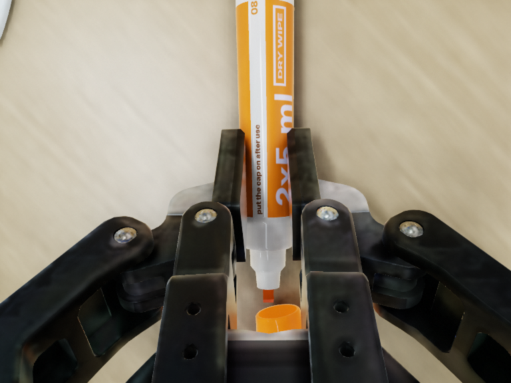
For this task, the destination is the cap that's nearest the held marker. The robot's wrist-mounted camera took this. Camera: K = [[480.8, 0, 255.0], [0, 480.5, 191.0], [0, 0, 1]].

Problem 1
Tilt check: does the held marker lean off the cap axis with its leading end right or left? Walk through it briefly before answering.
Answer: Leading end at [268, 303]
50 mm back along its center line: [266, 150]
If it were straight, that would be at [241, 152]
The difference has a component of 25.2 px right
At about 3.13 px/mm, that's 25.2 / 3.13 = 8.1 mm
Its rear end leans asin(8.1 / 50) = 9° that way, so its leading end points left
Answer: Left
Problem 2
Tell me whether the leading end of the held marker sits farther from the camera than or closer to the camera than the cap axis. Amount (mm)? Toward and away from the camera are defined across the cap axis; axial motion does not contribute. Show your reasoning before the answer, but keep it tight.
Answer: Leading end at [268, 303], cap at [277, 311]
Gap along the axis ≈ 4.0 mm
Pushed straight in, it lands at [270, 315]
Its miss has a component of 3.0 px closer to the camera
Scale that way ≈ 0.95 px/mm
Offset = 3.0 / 0.95 = 3.2 mm
Answer: Closer, 3.2 mm
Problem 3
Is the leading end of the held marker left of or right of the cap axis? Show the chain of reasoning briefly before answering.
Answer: Leading end at [268, 303], cap at [277, 311]
Gap along the axis ≈ 4.0 mm
Pushed straight in, it lands at [270, 315]
Its miss has a component of 7.8 px left
Scale that way ≈ 3.03 px/mm
Offset = 7.8 / 3.03 = 2.6 mm
Answer: Left
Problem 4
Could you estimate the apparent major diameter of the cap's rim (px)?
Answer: 38 px
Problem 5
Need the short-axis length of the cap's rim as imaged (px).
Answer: 12 px
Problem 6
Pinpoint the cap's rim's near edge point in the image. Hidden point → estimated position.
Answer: [278, 317]
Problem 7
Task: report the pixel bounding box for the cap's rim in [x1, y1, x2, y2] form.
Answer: [258, 304, 296, 318]
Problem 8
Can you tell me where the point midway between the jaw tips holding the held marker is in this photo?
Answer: [266, 155]
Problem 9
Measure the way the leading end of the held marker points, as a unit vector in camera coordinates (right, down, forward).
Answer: [0.01, 1.00, 0.07]
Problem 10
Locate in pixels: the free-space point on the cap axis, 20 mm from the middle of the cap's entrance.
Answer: [267, 252]
